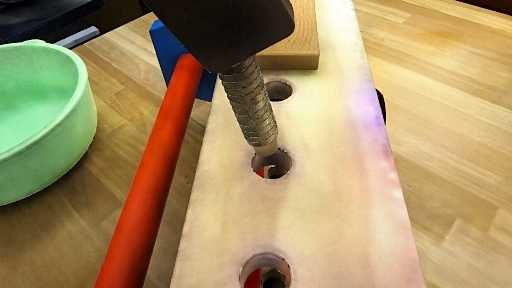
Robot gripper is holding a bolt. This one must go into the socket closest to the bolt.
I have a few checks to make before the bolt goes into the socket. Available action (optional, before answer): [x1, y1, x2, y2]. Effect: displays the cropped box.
[210, 20, 390, 200]
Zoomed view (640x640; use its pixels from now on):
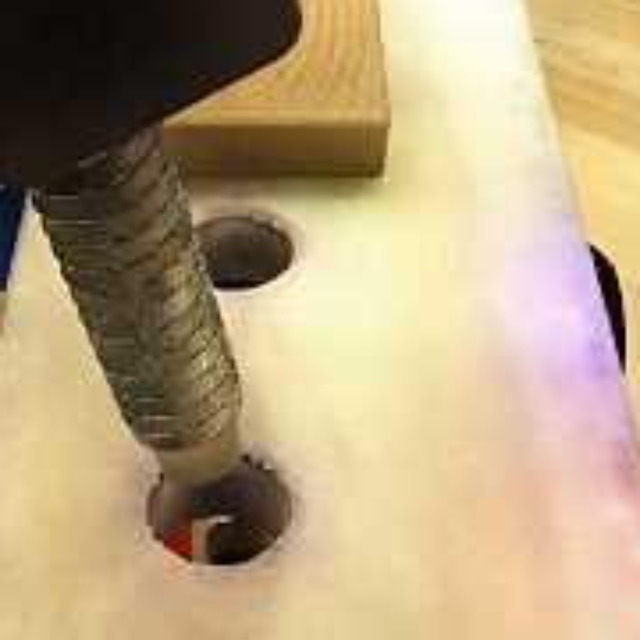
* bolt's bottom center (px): (201, 455)
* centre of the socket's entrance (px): (218, 506)
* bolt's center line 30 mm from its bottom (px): (115, 214)
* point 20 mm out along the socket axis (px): (215, 363)
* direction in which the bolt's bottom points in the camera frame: [0.25, 0.64, 0.73]
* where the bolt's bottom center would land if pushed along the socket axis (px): (203, 504)
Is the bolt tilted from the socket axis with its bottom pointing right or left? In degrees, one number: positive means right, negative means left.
+11.6
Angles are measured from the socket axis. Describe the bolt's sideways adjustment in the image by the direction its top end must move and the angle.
Right, 11.6°
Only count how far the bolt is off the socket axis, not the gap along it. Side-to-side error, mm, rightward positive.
-1.5 mm
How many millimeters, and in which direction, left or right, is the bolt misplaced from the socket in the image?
1.5 mm, left
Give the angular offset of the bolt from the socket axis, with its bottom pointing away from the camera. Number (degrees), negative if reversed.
+1.1
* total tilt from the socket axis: 11.6 deg
